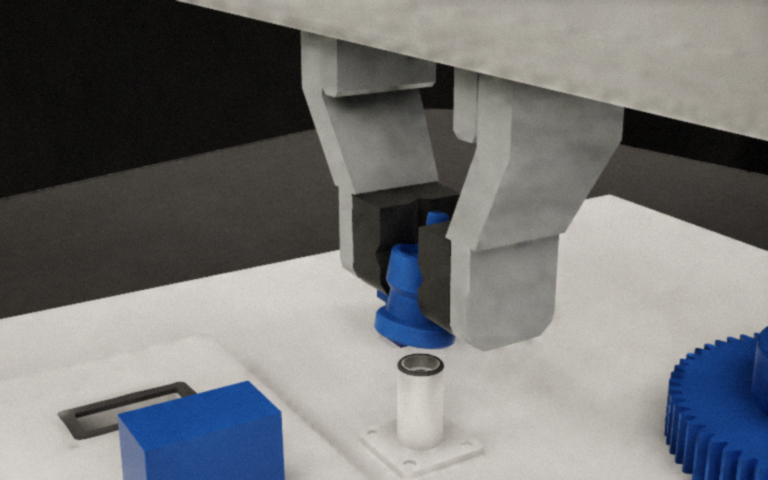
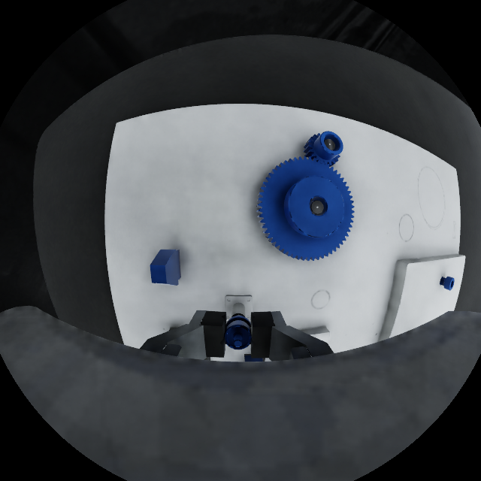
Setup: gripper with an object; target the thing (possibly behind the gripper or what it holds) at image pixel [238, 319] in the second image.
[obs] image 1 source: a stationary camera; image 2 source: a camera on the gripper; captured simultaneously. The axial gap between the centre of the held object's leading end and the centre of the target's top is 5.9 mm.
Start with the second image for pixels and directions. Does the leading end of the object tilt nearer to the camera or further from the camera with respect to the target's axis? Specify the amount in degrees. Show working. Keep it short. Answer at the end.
If it were straight, the object would be seen about 32° from end-on
It's seen about 19° from end-on
Its back end leans 32 - 19 = 13° nearer to the camera, so its leading end points further from the camera
=> 13° further
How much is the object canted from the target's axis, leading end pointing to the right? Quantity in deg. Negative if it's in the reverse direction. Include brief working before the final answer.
Leading end at (238, 327)
20 mm back along its center line: (237, 341)
If it were straight, that would be at (238, 349)
The difference has a component of 0.7 px to the left
At about 2.23 px/mm, that's 0.7 / 2.23 = 0.3 mm
Its back end leans asin(0.3 / 20) = 1° that way, so its leading end points to the right
=> 1
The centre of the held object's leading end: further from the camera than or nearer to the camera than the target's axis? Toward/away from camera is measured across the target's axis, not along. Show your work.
The second image: leading end at (238, 327), target at (238, 319)
The first image: leading end at (413, 335), target at (420, 362)
Let g be the gap along the axis, d the offset away from the second image's camera, and s the offset to the right in the second image
s ≈ 0.3 mm
In the second image it looks 4.4 mm out along the axis: 0.5 g + 0.87 d = 4.4
In the first image it looks 4.8 mm out along the axis: 0.9 g - 0.23 d - 0.37 s = 4.8
Solving: g = 5.9 mm, d = 1.7 mm
=> Further
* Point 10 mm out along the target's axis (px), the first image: (421, 311)
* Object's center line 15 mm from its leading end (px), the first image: (430, 253)
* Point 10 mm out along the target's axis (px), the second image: (238, 329)
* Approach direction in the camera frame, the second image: [0.01, -0.09, 1.00]
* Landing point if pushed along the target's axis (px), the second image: (238, 322)
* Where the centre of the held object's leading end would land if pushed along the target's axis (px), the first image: (413, 365)
